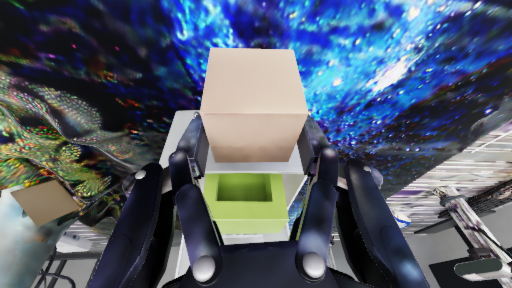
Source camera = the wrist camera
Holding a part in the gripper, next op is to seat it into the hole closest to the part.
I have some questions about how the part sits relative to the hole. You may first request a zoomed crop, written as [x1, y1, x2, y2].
[160, 20, 350, 210]
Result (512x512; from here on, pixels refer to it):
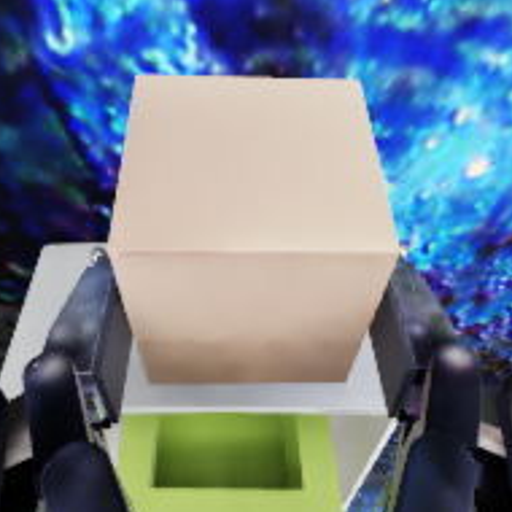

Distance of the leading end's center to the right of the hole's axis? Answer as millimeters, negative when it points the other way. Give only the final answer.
-0.3

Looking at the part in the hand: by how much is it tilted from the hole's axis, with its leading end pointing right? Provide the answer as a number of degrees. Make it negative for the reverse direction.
+4

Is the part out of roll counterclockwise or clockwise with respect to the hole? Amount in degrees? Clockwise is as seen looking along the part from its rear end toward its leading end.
0°

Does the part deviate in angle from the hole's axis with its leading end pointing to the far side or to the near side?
far side

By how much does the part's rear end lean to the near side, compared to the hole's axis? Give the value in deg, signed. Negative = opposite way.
+9

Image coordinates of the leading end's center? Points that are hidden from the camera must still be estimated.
[245, 302]

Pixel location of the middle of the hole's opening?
[227, 420]

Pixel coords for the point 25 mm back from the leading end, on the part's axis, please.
[248, 250]

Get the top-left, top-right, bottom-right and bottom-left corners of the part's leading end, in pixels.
[161, 233], [325, 235], [346, 383], [147, 385]

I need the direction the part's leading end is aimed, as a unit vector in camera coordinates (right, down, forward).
[-0.05, 0.53, 0.84]

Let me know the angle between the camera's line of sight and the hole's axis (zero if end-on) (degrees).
31

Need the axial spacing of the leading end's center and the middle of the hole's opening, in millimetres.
72.6

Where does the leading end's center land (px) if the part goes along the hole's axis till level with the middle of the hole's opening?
[226, 419]

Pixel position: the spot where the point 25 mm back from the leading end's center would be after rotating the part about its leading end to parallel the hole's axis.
[255, 242]
